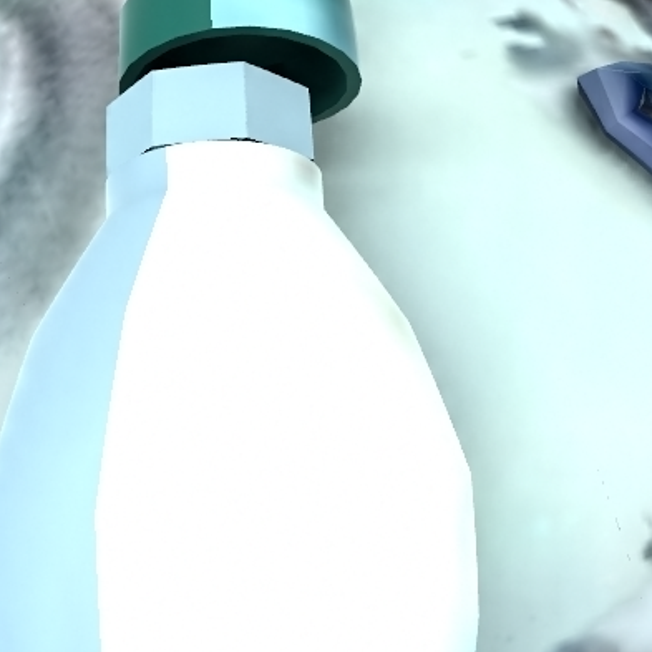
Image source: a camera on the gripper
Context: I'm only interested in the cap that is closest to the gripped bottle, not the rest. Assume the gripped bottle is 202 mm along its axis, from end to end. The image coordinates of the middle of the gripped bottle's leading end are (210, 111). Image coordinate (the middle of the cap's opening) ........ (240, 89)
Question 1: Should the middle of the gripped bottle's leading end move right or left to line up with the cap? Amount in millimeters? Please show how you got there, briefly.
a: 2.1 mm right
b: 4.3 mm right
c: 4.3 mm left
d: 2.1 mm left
Leading end at (210, 111), cap at (240, 89)
Gap along the axis ≈ 3.8 mm
Pushed straight in, it lands at (209, 89)
Its miss has a component of 30.6 px left
Scale that way ≈ 7.13 px/mm
Offset = 30.6 / 7.13 = 4.3 mm
Answer: b
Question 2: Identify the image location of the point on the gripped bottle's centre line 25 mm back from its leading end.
(217, 272)
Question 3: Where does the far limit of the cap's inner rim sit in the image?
(240, 131)
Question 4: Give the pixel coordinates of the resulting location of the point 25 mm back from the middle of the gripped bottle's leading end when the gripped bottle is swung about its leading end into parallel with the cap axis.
(217, 272)
